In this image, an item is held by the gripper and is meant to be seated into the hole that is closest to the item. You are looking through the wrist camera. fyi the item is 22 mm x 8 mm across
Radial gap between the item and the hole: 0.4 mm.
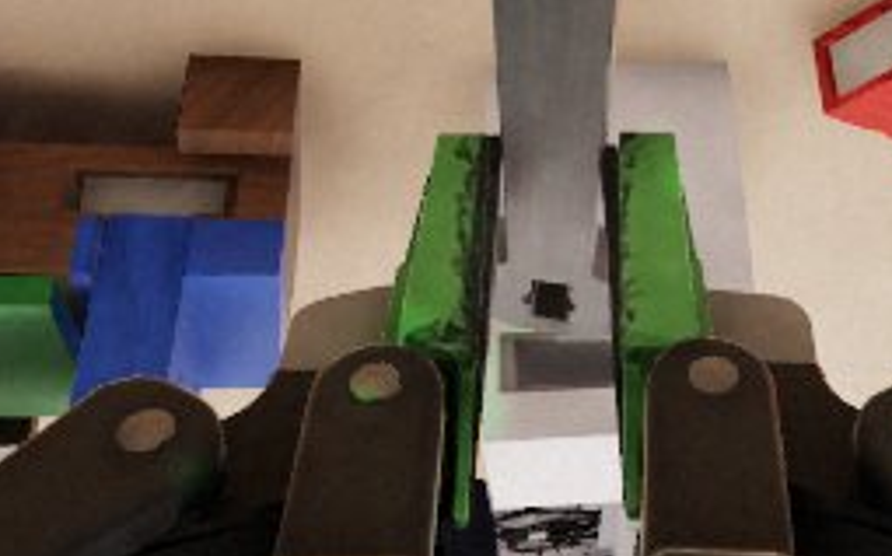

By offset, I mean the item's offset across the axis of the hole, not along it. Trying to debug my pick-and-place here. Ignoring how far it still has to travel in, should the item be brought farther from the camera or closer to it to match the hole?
Farther

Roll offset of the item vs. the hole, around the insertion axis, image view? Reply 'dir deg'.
cw 11.8

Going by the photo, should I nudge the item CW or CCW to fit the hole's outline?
Nudge it 11.8° CCW.

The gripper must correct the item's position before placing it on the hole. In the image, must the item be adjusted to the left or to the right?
To the right
